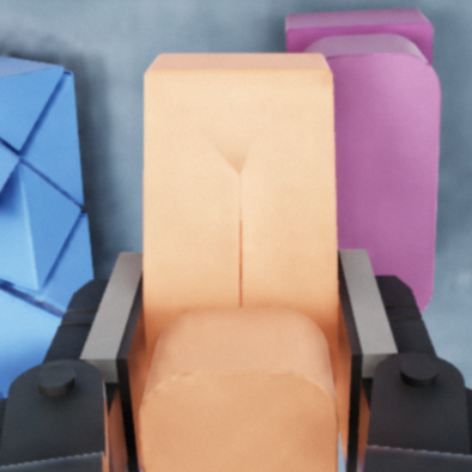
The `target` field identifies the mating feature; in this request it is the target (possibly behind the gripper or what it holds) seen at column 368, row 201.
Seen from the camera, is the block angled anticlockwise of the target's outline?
No

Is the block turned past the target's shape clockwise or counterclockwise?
clockwise

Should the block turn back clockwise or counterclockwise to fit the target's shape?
counterclockwise

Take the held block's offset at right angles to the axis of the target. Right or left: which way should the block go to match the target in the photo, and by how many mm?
Right, 25.3 mm

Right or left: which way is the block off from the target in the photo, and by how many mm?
Left, 25.3 mm

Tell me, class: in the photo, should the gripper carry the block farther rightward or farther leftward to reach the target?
It should carry it farther rightward.

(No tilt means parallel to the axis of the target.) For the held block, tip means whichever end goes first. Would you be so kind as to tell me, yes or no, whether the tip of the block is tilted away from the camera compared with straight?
Yes

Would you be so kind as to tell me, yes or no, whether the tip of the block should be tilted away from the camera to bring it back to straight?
No

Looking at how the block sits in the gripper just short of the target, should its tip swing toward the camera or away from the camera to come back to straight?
Its tip should swing 4° toward the camera.

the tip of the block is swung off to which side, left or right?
left

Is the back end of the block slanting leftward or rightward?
It slants rightward.
